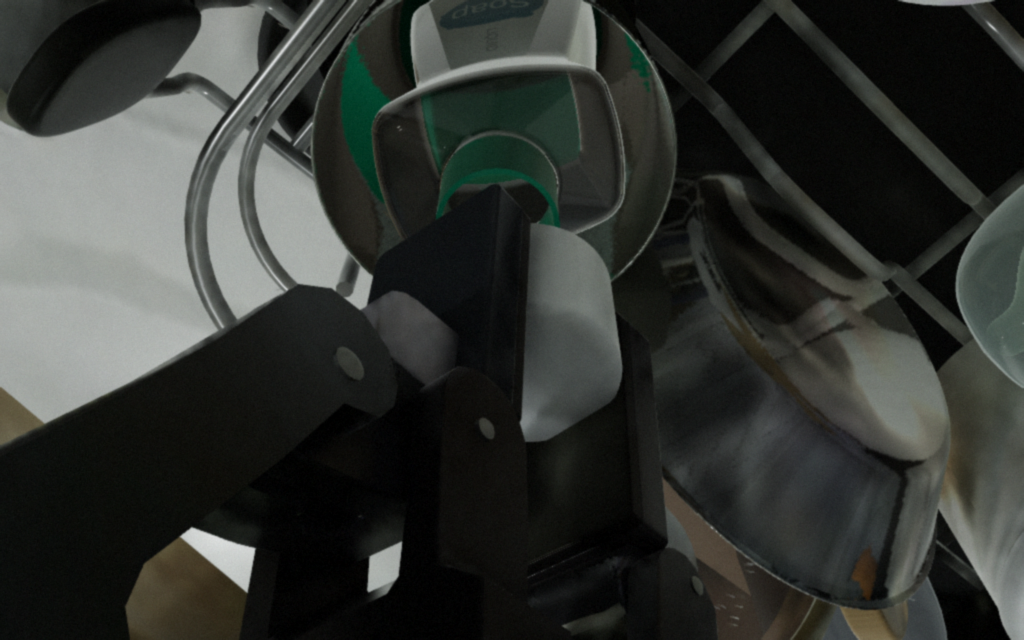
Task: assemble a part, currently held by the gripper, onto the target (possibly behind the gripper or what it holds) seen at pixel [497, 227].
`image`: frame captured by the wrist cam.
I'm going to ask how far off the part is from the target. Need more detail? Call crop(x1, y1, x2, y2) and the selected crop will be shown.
crop(320, 50, 700, 430)
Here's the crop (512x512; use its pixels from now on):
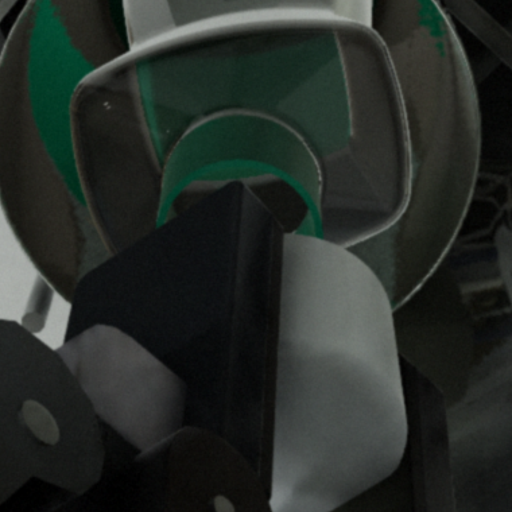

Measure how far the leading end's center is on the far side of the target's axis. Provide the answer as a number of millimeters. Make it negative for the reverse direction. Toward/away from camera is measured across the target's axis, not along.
-2.3

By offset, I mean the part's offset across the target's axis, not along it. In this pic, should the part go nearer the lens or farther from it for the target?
Farther

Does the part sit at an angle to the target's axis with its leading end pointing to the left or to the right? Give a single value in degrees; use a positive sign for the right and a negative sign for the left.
-1

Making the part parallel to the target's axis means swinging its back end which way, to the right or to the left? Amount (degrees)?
1° left

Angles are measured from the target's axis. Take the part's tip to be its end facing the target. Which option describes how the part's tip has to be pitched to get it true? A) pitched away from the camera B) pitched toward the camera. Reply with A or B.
A

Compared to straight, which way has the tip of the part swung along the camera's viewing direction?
Toward the camera

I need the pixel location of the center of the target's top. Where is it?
(239, 238)

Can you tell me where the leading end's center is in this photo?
(279, 328)

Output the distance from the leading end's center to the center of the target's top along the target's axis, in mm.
27.5

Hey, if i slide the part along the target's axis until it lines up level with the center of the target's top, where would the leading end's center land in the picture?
(275, 220)

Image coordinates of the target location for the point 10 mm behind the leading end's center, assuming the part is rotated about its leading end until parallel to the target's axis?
(280, 376)
